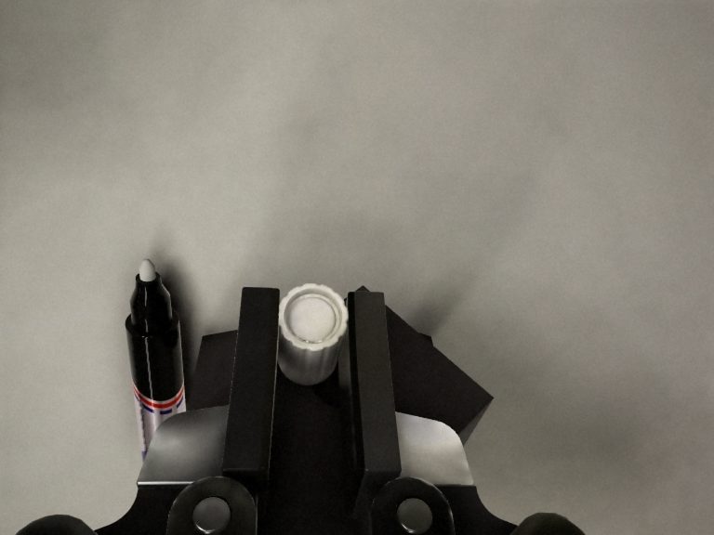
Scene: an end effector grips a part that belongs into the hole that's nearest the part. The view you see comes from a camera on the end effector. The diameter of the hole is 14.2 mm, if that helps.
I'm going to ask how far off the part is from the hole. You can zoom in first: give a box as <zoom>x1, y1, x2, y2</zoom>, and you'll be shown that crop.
<zoom>190, 200, 420, 430</zoom>
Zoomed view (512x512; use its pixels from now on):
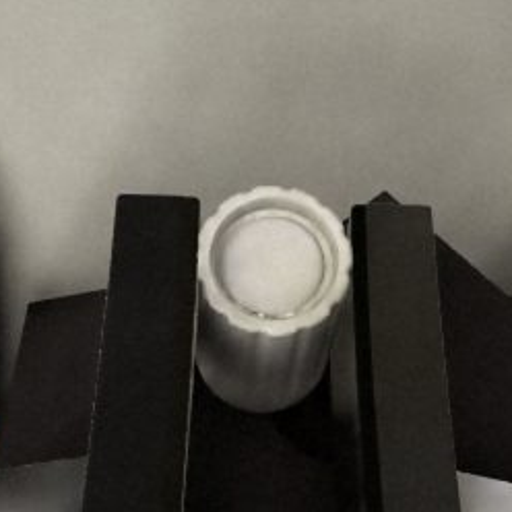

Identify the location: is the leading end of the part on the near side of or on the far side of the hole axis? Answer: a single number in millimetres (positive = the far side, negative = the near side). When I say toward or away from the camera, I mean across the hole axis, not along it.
3

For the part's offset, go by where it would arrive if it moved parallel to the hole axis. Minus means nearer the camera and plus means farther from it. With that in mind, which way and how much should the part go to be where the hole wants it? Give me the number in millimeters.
-3 mm

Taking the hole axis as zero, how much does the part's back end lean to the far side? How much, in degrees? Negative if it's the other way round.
-16

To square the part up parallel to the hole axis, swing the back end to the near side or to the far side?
far side

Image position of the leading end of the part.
(262, 346)

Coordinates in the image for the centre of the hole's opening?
(338, 398)

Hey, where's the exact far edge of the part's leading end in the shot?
(274, 283)

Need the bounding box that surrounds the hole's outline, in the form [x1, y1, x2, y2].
[267, 338, 408, 463]

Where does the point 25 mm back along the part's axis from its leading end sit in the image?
(273, 267)

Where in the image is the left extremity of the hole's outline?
(268, 387)

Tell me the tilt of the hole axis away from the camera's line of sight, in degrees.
30°

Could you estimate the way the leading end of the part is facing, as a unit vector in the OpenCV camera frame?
[-0.11, 0.39, 0.91]

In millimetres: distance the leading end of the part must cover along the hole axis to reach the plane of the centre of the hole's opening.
3 mm

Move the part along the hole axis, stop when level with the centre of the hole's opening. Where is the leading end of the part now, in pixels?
(260, 362)

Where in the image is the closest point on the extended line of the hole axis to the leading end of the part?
(341, 382)
